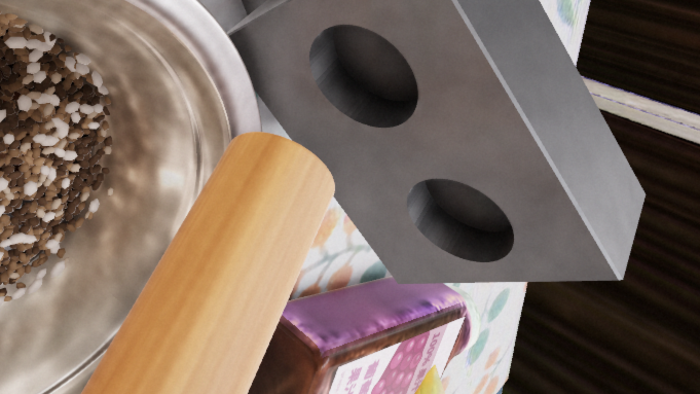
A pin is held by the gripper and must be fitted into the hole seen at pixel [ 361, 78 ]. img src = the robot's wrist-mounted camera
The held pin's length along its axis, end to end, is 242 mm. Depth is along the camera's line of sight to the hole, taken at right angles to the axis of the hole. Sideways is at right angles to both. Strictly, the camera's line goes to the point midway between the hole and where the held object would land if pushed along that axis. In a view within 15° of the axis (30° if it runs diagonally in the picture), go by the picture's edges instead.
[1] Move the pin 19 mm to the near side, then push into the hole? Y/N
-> No. Swing the pin's back end 12 degrees left, pivoting on its leading end. Then make that move, and slide it straight in.
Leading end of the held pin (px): [282, 167]
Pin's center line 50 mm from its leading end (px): [173, 380]
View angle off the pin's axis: 60 degrees
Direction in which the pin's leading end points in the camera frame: [0.34, -0.72, 0.61]
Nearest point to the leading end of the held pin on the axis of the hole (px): [315, 131]
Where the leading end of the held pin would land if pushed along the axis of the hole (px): [327, 116]
